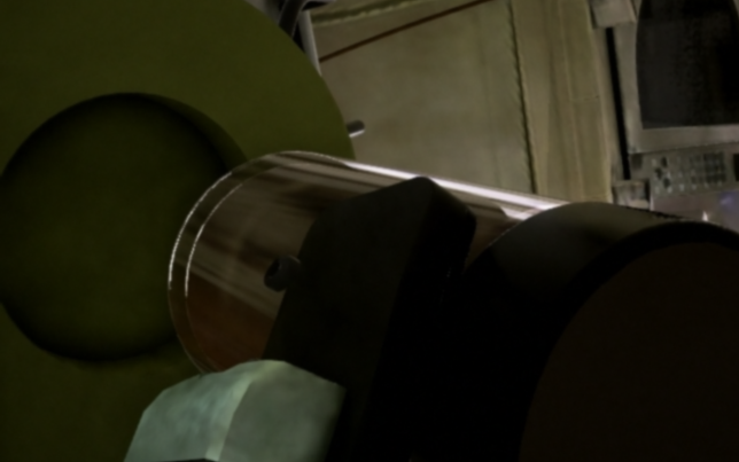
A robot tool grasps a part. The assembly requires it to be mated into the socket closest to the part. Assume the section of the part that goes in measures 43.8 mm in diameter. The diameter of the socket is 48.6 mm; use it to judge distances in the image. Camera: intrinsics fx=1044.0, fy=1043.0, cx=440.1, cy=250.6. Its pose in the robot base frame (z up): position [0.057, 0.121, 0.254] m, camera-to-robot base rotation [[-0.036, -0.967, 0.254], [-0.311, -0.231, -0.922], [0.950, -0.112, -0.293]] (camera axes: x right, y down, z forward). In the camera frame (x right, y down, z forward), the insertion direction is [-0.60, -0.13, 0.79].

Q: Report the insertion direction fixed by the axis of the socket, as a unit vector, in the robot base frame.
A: [0.35, -0.52, -0.78]
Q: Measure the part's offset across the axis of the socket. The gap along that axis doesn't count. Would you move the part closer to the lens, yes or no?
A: Yes
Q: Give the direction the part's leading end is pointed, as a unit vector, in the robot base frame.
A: [0.38, -0.54, -0.75]
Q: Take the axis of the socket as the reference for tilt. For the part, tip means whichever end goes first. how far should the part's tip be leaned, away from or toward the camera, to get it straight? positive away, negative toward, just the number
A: -2°
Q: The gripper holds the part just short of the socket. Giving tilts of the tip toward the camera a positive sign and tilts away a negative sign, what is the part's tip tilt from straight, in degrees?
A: -2°
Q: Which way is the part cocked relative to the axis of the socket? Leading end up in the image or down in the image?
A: Up
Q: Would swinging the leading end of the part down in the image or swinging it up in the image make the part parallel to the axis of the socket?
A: Down
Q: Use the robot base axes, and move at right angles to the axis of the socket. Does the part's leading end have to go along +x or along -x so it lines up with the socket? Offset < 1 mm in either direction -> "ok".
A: +x
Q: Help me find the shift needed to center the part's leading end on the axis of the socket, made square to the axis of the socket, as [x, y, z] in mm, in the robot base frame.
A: [2.1, 19.1, -11.6]
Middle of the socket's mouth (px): (137,236)
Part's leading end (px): (285,275)
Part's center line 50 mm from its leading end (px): (447,342)
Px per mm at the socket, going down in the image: 5.9
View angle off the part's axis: 28°
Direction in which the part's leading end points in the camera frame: [-0.56, -0.16, 0.81]
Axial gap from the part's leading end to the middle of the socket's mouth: 13.0 mm
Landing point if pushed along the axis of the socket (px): (251,265)
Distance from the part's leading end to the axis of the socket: 22.5 mm
